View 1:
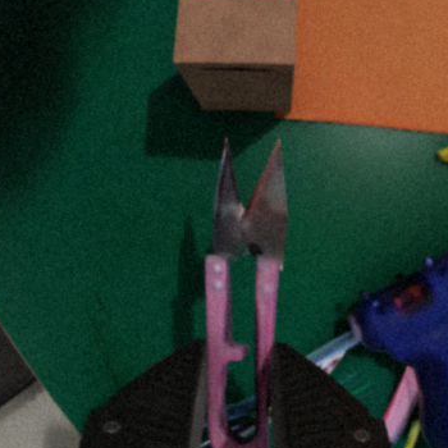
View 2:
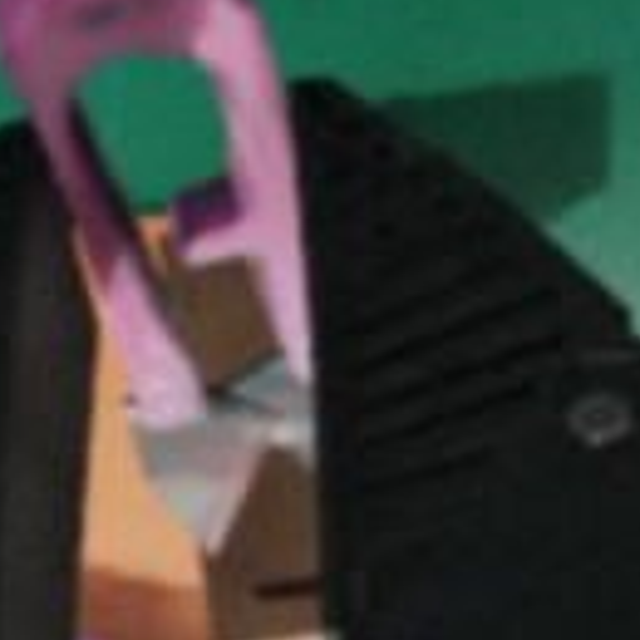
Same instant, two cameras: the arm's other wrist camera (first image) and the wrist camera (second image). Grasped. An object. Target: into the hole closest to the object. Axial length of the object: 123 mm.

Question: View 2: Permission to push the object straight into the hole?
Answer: No. Shift the object 6.8 mm to the right. Then slide it straight in.

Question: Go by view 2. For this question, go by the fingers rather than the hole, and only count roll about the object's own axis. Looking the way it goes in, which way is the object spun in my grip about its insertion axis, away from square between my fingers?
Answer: Counterclockwise

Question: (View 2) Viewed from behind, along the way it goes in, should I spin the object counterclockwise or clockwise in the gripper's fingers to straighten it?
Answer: clockwise

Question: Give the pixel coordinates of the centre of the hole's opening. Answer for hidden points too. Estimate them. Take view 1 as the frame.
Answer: (237, 69)

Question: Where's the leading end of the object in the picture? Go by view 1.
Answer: (252, 137)

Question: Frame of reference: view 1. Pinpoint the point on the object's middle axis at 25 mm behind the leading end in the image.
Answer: (250, 207)

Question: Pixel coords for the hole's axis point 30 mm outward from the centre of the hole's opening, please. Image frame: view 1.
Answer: (233, 148)

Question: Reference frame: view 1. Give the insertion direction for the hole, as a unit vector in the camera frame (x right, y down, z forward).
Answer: [0.04, -1.00, 0.05]

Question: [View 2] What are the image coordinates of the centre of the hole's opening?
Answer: (350, 581)

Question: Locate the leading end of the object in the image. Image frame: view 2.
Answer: (281, 527)

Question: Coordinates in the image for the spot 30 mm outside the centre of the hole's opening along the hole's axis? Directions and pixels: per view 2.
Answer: (327, 498)

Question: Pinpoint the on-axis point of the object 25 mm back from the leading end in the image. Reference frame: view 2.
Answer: (254, 448)

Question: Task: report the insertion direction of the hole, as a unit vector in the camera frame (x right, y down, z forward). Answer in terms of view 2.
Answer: [0.16, 0.50, 0.85]

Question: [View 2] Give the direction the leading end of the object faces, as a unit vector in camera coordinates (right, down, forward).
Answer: [0.17, 0.50, 0.85]

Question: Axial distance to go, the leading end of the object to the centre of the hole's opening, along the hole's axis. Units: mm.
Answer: 25.9 mm

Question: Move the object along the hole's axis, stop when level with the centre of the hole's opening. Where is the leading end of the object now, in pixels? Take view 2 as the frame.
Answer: (305, 596)

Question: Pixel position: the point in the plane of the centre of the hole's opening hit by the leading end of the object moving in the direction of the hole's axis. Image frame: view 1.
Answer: (255, 68)

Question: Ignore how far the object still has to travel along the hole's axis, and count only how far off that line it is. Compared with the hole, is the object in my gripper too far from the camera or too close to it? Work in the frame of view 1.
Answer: It's too close to the camera.

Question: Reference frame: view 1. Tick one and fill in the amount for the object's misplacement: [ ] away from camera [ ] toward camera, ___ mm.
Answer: Toward camera, 1.6 mm
